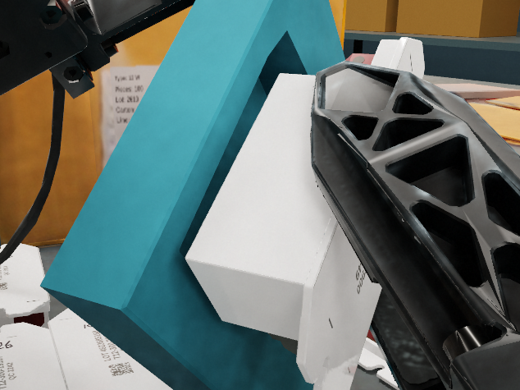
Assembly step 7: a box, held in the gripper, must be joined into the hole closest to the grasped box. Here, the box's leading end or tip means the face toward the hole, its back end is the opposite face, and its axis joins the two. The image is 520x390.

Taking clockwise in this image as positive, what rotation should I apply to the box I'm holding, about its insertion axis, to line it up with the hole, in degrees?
-6°
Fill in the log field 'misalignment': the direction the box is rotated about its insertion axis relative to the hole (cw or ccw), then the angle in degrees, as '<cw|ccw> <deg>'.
cw 6
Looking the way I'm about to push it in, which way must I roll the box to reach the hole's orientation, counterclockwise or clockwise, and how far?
Counterclockwise, 6°.
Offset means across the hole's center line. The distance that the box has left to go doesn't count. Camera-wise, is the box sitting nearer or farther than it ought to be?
nearer
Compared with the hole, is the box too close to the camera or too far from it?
Too close
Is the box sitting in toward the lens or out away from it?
in
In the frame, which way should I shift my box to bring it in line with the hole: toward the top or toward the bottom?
top
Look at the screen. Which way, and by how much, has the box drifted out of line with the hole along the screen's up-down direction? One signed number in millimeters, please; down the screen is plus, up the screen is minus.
+4.3 mm
